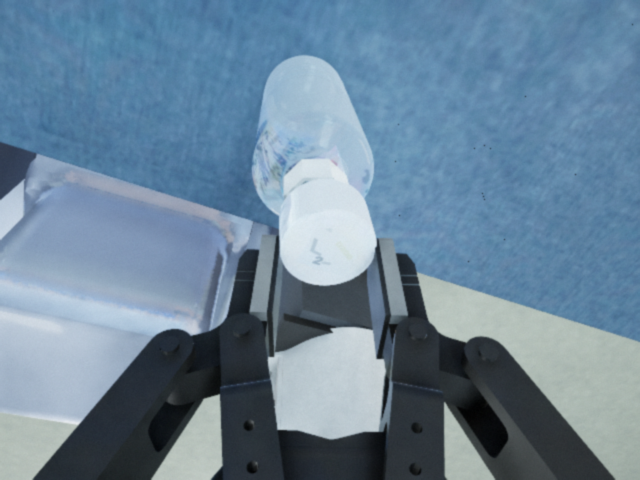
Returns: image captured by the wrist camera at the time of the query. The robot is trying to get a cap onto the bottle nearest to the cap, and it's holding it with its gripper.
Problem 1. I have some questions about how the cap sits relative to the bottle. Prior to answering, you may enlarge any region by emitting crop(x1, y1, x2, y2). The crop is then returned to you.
crop(240, 170, 380, 310)
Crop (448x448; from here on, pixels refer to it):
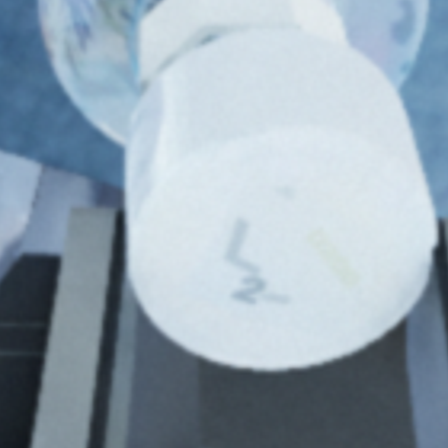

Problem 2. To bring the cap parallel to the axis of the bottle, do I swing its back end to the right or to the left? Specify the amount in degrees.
left, 1°

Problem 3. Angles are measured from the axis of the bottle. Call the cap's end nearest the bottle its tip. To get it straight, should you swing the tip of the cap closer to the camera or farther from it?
farther
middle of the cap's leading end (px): (266, 145)
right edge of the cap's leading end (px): (406, 128)
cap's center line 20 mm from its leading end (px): (283, 254)
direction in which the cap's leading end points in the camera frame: [-0.08, -0.62, 0.78]
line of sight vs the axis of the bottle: 29°
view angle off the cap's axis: 36°

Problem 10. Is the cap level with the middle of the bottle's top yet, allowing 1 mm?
no
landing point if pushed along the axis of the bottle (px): (264, 124)
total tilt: 6°
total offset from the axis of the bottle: 1.7 mm
